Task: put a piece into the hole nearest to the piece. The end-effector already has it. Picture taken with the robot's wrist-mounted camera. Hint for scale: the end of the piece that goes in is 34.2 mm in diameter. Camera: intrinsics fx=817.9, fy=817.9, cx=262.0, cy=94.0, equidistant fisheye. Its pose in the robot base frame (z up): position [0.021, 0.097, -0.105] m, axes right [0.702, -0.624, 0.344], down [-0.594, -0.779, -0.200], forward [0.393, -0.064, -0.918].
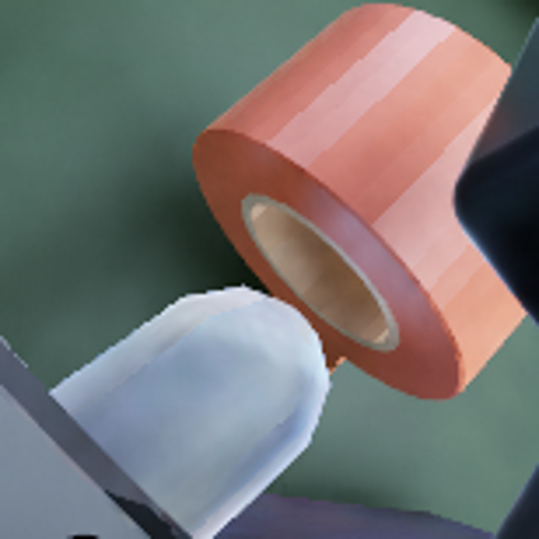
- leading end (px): (300, 323)
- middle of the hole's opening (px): (317, 275)
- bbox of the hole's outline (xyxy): [251, 205, 388, 342]
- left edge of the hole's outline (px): (251, 209)
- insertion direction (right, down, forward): [0.70, -0.59, 0.39]
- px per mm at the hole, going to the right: 5.3
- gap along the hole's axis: 9 mm
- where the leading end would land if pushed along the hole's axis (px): (335, 288)
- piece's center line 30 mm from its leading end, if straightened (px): (179, 439)
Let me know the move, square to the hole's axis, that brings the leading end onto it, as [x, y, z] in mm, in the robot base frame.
[0.0, 3.2, -3.7]
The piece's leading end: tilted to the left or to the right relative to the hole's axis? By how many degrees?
right, 4°
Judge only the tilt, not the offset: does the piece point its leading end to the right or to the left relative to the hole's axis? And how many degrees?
right, 4°
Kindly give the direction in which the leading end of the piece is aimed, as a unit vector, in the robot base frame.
[1.00, -0.06, 0.03]
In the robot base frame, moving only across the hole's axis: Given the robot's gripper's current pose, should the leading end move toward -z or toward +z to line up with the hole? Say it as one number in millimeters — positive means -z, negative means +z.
4
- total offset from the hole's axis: 5 mm
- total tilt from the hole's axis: 4°
